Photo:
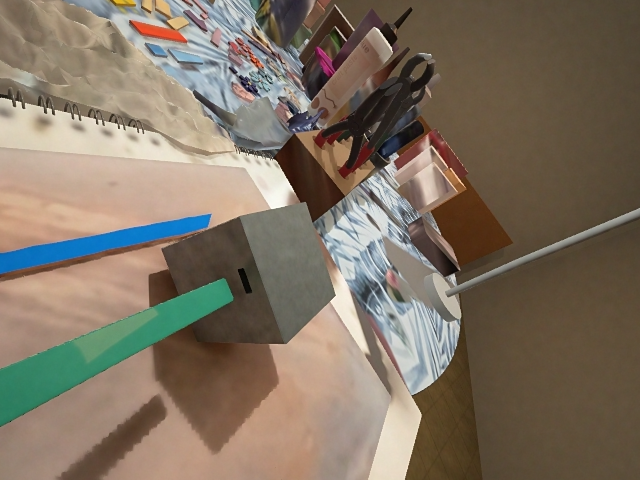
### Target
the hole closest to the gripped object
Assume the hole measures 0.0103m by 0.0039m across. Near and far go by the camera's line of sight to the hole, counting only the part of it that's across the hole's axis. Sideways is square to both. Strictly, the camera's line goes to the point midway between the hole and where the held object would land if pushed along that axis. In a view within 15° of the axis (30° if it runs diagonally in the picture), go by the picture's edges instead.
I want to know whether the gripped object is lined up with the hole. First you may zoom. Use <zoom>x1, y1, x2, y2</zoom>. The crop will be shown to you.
<zoom>150, 250, 260, 360</zoom>
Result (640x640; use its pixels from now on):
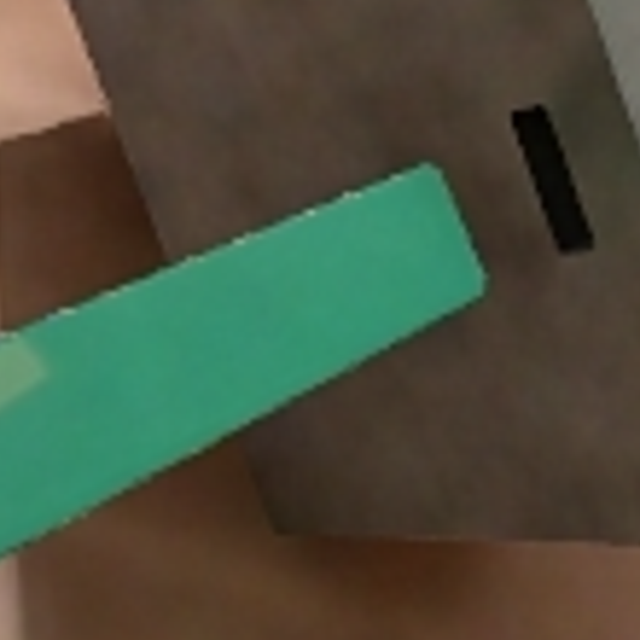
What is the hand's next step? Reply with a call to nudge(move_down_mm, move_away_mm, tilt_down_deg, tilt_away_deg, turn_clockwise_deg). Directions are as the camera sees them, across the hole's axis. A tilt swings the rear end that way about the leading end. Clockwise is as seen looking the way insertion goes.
nudge(0.0, -2.5, 1, 12, 11)
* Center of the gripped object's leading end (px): (454, 230)
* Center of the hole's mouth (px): (552, 181)
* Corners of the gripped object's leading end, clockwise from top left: (409, 173), (437, 158), (500, 287), (471, 301)
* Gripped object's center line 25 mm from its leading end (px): (88, 403)
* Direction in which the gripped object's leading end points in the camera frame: [0.34, -0.14, 0.93]
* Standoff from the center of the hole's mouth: 6.4 mm
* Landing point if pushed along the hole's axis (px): (531, 191)
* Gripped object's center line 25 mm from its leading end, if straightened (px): (40, 441)
